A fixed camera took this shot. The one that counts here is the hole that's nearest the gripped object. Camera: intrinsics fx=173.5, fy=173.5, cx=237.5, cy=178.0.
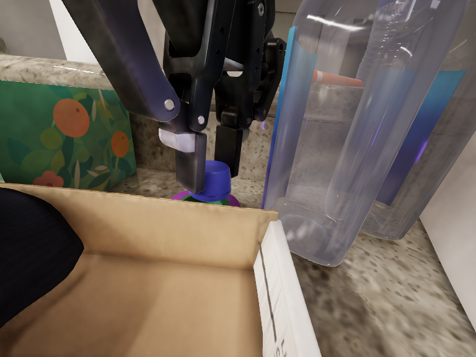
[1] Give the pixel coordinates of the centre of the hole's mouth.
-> (204, 204)
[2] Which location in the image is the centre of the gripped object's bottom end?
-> (210, 191)
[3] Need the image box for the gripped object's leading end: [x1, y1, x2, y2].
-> [189, 183, 231, 203]
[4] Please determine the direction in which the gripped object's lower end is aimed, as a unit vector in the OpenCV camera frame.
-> [-0.08, 0.91, 0.41]
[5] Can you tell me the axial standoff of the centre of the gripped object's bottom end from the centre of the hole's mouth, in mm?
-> 11.8
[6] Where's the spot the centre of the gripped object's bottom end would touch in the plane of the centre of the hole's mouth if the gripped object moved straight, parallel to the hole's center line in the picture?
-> (210, 204)
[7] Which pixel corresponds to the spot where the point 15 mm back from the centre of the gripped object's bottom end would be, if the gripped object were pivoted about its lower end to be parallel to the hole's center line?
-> (211, 174)
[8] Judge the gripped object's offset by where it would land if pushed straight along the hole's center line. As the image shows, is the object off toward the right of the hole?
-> Yes
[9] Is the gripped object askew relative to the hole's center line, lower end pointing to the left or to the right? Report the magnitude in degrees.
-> 0°
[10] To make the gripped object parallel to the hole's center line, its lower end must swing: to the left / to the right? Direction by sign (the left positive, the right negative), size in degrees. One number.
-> 0
